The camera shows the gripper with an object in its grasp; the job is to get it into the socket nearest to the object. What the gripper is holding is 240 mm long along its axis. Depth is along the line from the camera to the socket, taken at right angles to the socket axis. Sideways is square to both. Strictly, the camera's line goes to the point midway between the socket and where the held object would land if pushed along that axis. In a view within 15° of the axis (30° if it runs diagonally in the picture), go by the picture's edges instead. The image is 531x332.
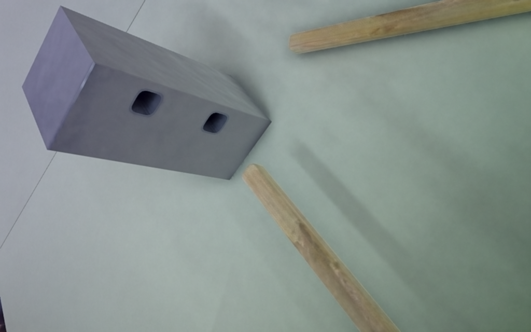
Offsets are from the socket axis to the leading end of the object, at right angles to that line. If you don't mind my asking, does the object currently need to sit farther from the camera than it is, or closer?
farther

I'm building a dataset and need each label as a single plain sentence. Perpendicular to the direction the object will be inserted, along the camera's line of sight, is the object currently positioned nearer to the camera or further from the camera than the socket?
It is positioned nearer to the camera.
